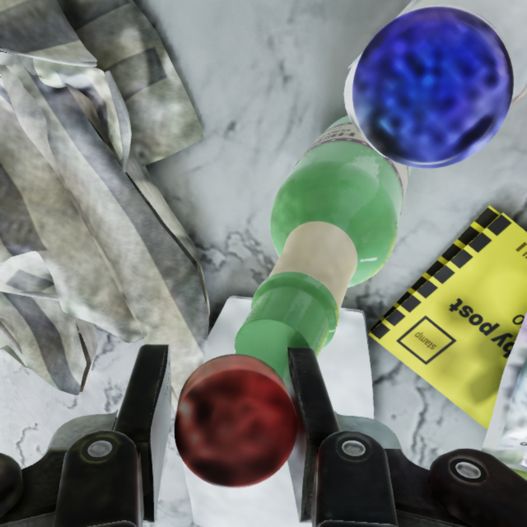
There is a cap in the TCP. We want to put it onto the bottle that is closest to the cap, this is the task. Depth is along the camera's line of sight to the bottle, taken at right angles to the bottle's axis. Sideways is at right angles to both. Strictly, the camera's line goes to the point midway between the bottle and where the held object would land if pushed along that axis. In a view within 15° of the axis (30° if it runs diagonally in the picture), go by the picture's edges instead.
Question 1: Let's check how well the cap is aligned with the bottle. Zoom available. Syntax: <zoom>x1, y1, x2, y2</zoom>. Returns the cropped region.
<zoom>150, 247, 430, 527</zoom>
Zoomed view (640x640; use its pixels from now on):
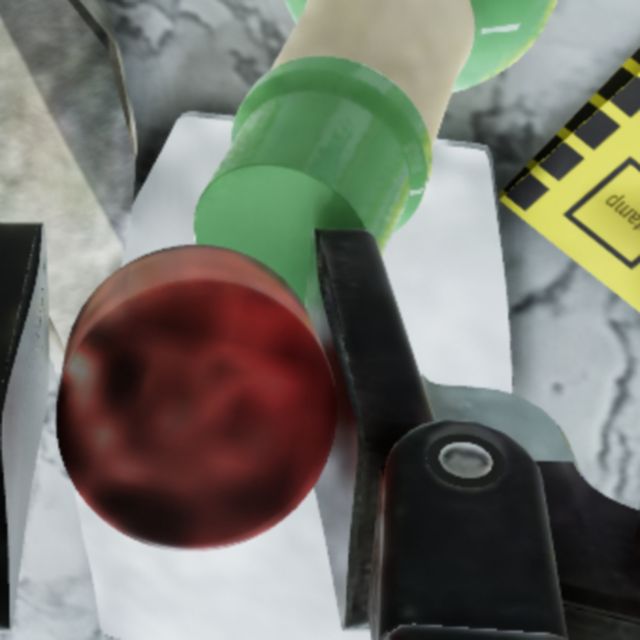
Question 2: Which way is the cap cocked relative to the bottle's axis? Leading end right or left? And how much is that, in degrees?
left, 14°
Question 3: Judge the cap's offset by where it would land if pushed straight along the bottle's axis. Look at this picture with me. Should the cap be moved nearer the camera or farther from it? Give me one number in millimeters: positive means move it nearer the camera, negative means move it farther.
-2.6 mm
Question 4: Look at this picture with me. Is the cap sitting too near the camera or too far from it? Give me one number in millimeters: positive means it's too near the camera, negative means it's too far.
+2.6 mm
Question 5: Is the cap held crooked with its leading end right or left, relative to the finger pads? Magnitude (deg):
left, 2°
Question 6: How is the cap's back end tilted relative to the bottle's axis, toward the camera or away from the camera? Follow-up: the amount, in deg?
toward, 30°
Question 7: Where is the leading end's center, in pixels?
[192, 368]
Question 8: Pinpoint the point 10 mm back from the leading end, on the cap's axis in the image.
[199, 410]
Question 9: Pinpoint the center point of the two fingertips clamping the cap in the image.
[175, 301]
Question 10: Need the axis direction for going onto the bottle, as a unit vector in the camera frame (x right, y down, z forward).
[0.33, -0.43, 0.84]
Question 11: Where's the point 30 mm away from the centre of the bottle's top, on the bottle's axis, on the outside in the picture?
[179, 429]
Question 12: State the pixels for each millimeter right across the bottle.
9.0
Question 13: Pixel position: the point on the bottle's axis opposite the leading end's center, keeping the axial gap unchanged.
[198, 394]
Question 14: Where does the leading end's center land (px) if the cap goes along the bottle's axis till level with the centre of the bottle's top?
[276, 222]
